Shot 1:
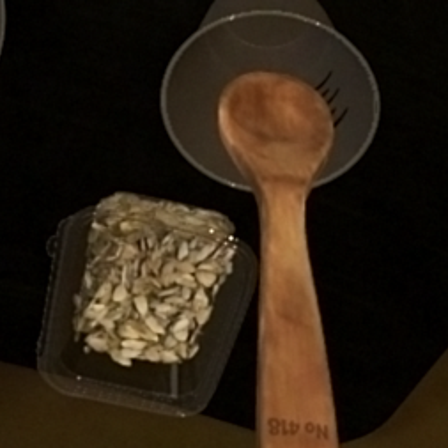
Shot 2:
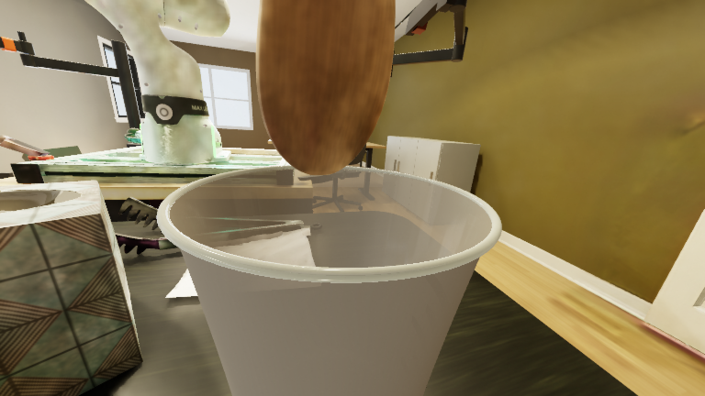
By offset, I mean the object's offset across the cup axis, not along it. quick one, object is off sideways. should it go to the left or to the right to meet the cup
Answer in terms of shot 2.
to the right
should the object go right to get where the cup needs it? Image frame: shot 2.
yes
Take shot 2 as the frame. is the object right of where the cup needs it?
no
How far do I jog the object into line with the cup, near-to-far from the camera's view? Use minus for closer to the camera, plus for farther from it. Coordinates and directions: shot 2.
-13.8 mm
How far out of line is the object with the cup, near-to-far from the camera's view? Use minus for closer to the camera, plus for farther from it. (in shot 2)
+13.8 mm
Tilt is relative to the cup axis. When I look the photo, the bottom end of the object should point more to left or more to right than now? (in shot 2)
right
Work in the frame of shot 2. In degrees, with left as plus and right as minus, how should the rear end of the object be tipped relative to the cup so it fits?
+3°
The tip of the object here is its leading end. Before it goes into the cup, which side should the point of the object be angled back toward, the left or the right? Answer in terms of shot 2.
It should be angled back toward the right.
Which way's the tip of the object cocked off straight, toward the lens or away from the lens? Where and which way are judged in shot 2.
Away
